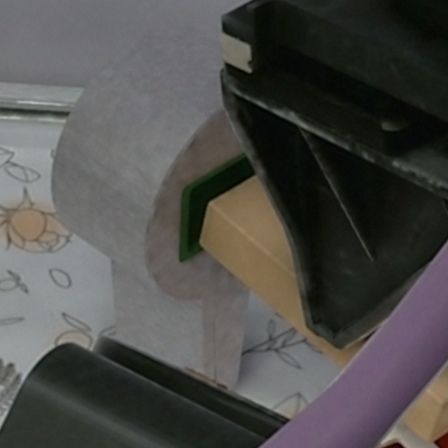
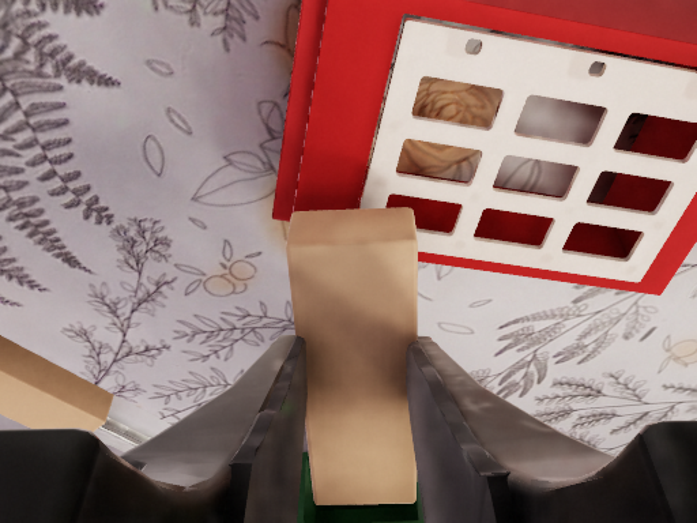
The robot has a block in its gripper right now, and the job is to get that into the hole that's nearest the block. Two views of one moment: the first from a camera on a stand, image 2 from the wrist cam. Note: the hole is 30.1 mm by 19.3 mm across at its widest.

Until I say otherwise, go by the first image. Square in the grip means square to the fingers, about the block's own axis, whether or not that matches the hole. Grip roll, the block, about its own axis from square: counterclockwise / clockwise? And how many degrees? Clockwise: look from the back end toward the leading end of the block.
1.2° clockwise
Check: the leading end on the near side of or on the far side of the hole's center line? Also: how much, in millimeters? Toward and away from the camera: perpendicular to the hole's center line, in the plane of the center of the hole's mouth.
1 mm to the near side
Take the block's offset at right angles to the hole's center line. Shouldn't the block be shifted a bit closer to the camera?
No
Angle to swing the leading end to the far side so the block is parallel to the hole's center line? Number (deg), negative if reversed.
6.4
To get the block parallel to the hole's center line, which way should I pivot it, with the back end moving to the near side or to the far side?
near side
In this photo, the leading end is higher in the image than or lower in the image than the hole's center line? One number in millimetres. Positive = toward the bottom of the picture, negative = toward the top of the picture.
0
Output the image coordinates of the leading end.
(240, 200)
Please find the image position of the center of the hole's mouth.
(234, 194)
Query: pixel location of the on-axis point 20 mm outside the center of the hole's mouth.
(296, 235)
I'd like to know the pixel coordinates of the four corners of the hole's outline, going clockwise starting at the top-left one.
(189, 189), (281, 135), (276, 200), (186, 254)
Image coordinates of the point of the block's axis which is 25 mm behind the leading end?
(315, 264)
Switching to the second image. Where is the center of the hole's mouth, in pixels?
(362, 487)
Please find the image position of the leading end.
(365, 482)
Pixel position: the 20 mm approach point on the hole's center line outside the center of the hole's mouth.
(359, 442)
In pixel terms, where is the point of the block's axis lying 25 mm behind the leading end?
(361, 410)
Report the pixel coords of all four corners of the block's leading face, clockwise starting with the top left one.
(317, 461), (413, 459), (416, 505), (313, 507)
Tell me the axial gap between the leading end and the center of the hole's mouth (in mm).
3
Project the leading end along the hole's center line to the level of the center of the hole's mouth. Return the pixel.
(365, 488)
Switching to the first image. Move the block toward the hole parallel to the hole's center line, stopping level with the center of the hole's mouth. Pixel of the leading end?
(232, 195)
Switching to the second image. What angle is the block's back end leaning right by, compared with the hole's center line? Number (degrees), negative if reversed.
1.1
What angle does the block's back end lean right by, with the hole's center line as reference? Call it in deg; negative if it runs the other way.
1.1
